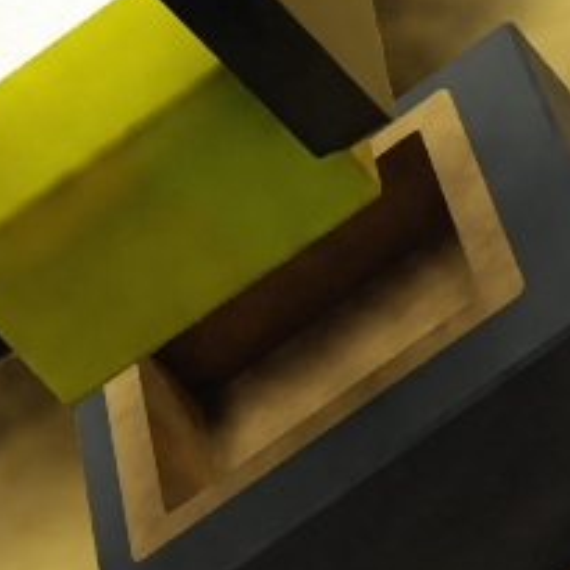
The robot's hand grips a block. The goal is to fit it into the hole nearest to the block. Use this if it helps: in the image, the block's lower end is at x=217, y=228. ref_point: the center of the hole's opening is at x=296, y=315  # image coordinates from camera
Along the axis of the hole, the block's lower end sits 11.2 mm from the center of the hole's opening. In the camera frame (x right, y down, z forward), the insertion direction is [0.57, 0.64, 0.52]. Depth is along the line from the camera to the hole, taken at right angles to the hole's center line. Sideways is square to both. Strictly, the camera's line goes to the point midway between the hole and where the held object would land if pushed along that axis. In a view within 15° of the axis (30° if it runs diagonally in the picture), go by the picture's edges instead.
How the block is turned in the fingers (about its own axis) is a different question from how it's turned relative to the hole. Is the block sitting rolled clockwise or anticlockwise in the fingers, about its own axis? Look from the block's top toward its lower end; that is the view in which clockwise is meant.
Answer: anticlockwise
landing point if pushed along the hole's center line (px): x=296, y=311
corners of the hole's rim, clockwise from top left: x=131, y=333, x=418, y=126, x=480, y=294, x=165, y=517
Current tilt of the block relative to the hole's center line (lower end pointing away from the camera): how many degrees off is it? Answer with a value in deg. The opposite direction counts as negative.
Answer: -5
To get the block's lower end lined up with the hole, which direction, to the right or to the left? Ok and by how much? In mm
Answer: 0 mm
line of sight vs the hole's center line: 58 degrees
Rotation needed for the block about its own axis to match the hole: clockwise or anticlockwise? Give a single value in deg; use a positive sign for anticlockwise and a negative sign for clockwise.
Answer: +1
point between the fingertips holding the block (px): x=178, y=179
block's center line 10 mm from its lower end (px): x=143, y=144
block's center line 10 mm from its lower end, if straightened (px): x=142, y=151
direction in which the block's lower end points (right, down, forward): [0.58, 0.70, 0.43]
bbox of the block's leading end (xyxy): [66, 55, 386, 414]
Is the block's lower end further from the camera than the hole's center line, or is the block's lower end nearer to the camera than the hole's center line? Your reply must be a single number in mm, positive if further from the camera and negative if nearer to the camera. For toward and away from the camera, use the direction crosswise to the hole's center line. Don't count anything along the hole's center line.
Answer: 0
